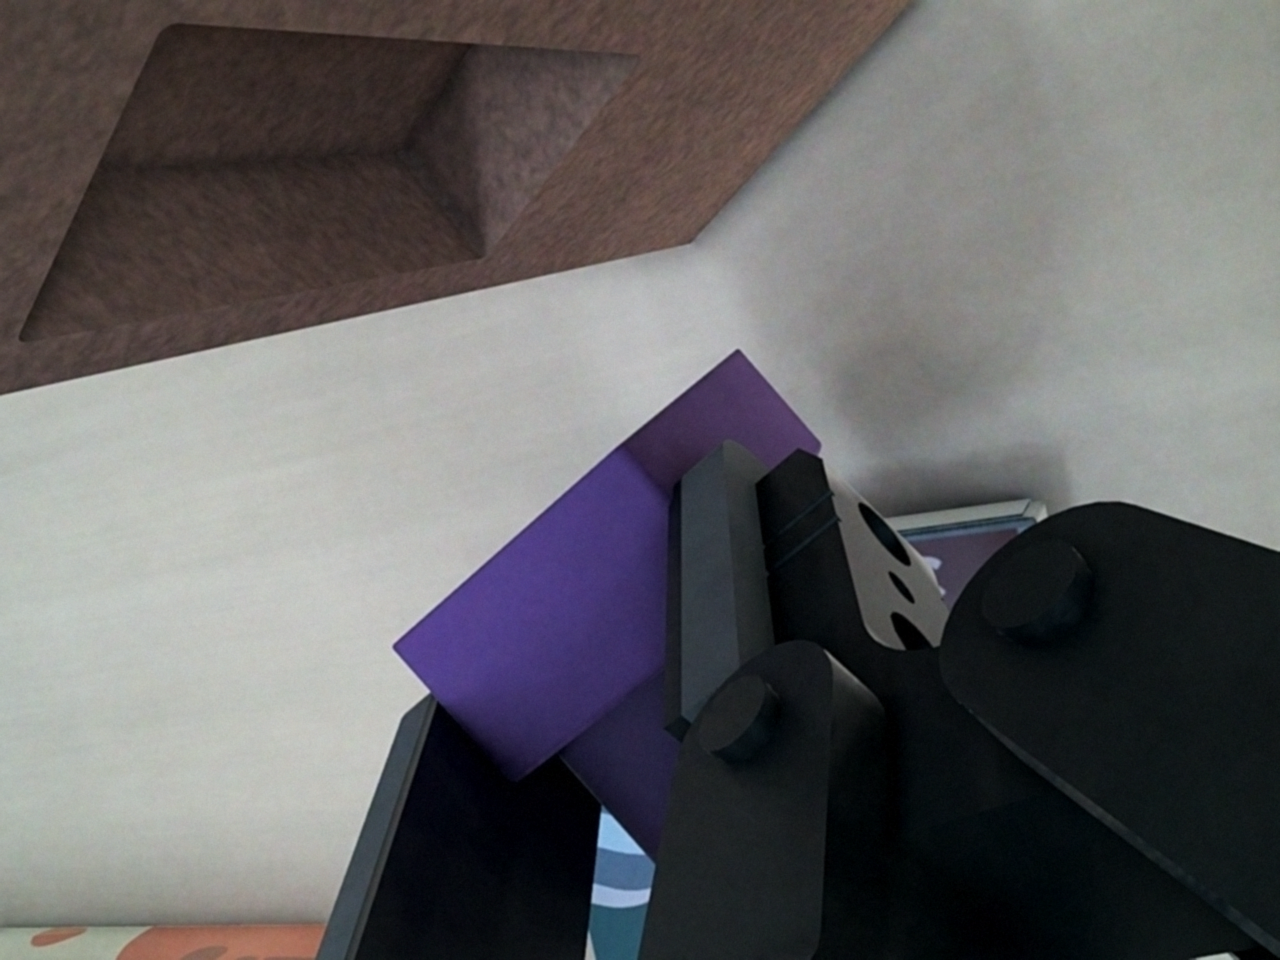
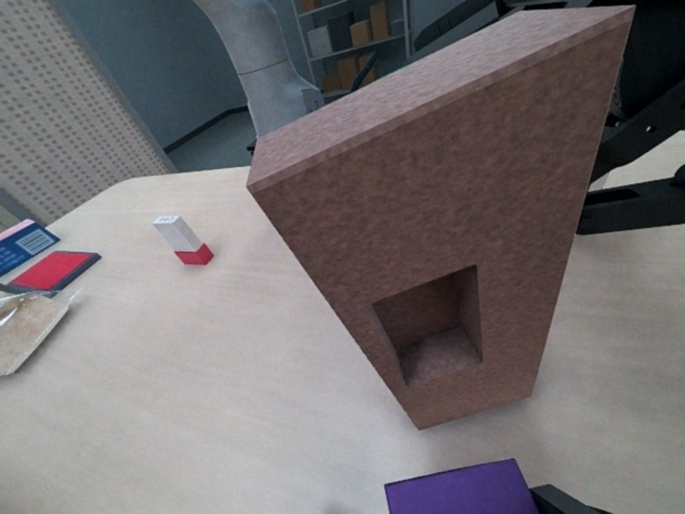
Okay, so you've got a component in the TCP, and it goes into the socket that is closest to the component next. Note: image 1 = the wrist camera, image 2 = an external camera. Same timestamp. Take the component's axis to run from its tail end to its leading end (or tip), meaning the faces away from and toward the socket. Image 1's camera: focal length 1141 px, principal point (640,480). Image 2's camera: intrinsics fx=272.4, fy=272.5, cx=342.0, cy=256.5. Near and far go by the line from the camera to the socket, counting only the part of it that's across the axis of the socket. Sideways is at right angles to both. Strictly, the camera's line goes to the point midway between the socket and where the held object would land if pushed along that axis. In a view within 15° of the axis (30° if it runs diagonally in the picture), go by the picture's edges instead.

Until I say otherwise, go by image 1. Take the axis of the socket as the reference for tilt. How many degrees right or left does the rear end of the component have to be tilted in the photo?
2° left.

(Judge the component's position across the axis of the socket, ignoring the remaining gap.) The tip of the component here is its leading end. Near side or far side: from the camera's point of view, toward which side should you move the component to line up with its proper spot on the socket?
Near side

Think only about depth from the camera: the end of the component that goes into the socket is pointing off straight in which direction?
Toward the camera
